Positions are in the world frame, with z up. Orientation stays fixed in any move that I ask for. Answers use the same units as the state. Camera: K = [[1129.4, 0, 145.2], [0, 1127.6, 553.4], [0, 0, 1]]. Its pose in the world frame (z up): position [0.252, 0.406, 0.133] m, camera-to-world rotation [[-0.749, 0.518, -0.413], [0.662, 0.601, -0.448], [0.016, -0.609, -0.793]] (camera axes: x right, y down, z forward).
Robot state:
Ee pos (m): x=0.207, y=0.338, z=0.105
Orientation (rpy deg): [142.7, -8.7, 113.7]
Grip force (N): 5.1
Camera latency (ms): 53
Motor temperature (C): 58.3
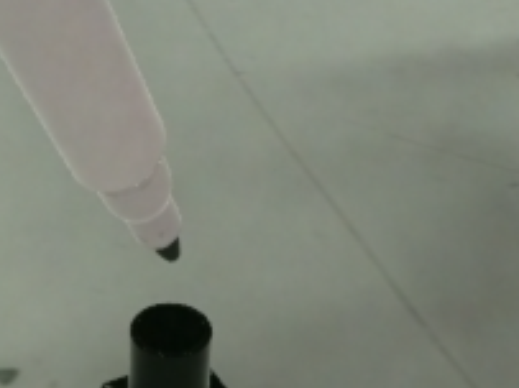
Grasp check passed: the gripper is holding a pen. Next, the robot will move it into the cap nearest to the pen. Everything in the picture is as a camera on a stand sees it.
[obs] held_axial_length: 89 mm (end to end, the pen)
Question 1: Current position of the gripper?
x=0.207, y=0.338, z=0.105
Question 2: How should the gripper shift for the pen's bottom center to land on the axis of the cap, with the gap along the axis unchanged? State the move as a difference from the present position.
x=0.000, y=0.000, z=0.000
